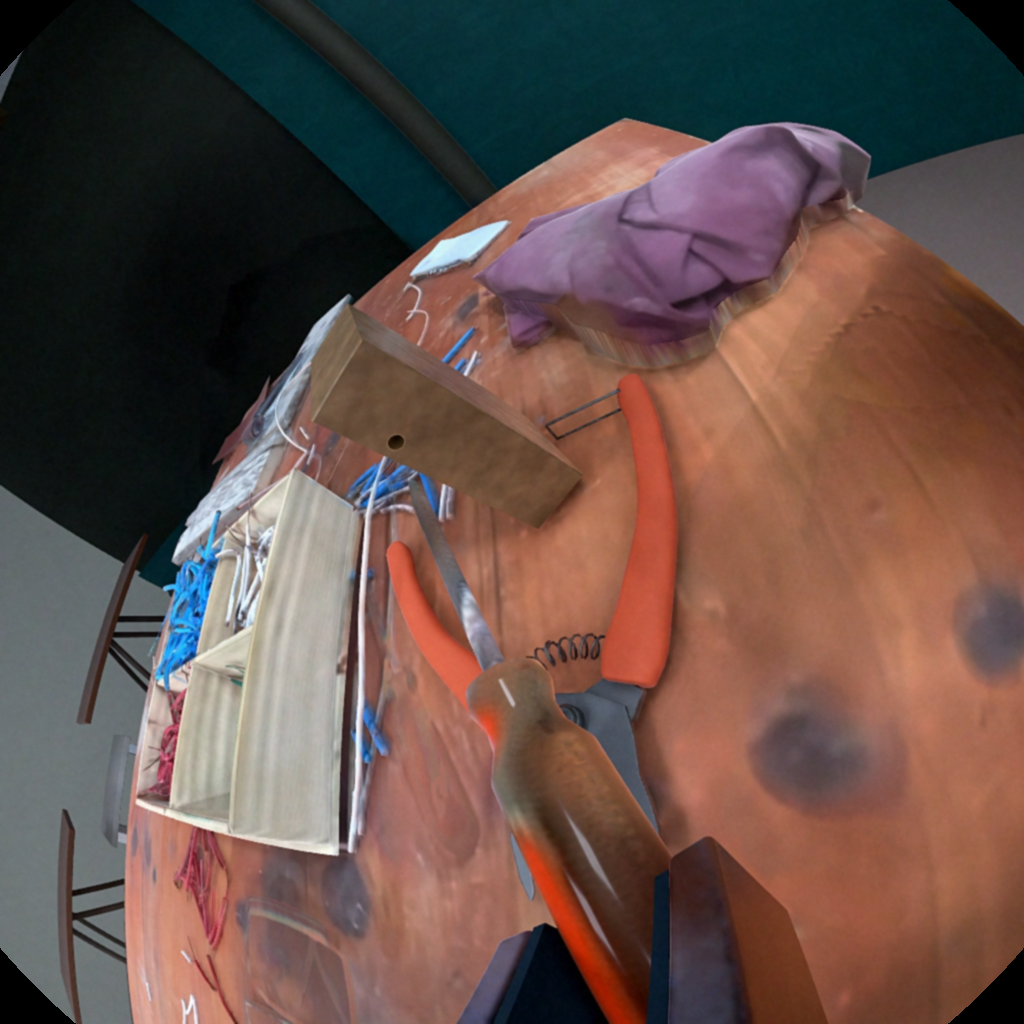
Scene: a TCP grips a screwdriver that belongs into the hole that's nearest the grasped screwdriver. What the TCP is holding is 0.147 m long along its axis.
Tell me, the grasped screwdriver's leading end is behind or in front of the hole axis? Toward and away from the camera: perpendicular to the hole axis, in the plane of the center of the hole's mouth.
Behind
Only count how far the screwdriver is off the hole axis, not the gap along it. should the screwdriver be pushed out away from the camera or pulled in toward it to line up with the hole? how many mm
pulled in toward the camera, 1.7 mm
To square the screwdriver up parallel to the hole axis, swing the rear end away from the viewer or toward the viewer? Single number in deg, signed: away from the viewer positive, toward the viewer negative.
0.7
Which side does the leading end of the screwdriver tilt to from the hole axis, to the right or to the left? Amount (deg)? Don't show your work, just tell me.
0.7° left
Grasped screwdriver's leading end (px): (412, 483)
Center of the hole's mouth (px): (396, 442)
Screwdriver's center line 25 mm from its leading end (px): (436, 537)
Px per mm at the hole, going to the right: 3.2
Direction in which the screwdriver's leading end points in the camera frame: [-0.39, -0.55, 0.74]
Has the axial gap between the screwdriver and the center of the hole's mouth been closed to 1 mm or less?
No
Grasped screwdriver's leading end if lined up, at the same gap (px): (410, 478)
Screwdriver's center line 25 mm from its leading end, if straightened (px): (435, 539)
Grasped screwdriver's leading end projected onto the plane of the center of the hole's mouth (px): (397, 446)
